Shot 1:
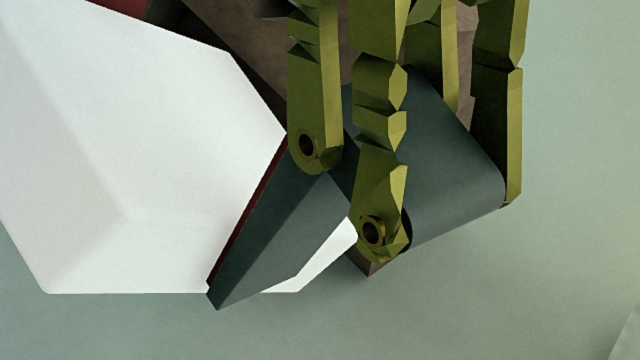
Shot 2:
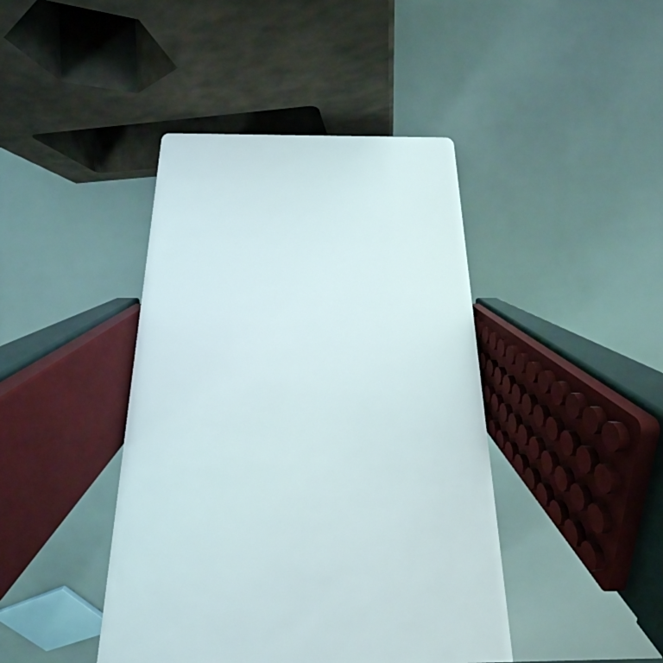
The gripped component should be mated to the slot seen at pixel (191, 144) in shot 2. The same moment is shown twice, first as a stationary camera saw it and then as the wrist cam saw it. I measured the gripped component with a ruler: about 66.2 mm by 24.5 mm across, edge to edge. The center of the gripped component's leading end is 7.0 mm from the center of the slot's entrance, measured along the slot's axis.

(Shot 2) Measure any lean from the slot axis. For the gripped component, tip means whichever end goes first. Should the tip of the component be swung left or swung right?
It should be swung left.
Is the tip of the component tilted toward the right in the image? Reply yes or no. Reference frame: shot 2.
yes
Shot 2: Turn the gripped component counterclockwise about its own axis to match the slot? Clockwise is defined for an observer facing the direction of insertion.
yes
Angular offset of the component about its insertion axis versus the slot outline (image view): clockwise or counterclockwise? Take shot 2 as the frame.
clockwise
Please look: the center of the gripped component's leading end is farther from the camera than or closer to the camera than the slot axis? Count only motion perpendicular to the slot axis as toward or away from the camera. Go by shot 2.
closer
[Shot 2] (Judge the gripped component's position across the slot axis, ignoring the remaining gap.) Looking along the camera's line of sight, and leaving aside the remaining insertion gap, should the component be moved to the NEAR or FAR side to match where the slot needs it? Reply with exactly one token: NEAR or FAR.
FAR
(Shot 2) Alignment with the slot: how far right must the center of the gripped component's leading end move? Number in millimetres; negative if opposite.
-28.9
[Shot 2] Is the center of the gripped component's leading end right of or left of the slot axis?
right
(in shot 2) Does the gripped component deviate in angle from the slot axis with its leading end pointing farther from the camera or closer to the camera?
farther
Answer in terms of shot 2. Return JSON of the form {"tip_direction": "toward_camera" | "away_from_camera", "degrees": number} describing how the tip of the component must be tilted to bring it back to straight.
{"tip_direction": "toward_camera", "degrees": 17}
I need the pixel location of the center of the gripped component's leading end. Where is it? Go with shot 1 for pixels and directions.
[262, 169]
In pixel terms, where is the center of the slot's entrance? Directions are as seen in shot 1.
[217, 90]
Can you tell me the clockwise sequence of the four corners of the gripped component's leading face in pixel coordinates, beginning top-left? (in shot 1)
[168, 107], [229, 50], [363, 237], [296, 295]
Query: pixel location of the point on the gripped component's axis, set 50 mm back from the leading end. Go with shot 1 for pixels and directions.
[160, 150]
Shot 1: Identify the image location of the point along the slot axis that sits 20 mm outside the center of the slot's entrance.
[167, 97]
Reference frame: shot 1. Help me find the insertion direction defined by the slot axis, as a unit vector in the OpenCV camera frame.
[0.60, -0.14, 0.79]
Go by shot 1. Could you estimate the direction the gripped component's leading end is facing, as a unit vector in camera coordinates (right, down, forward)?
[0.43, 0.08, 0.90]
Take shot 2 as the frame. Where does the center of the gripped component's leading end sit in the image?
[309, 166]
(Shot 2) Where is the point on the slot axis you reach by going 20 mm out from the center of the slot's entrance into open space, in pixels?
[194, 224]
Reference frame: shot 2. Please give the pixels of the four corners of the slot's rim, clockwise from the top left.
[27, 135], [317, 105], [332, 152], [98, 173]
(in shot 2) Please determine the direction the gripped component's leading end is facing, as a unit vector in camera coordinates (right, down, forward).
[-0.01, -0.95, 0.31]
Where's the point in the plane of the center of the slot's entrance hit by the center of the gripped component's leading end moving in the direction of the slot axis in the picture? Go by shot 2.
[308, 139]
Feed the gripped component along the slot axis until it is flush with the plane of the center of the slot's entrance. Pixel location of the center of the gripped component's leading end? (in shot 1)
[278, 166]
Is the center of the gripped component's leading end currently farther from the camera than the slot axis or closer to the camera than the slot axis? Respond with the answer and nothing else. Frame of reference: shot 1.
closer
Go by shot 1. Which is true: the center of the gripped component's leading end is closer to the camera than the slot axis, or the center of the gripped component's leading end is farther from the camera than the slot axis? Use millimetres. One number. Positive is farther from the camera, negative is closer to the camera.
-17.5
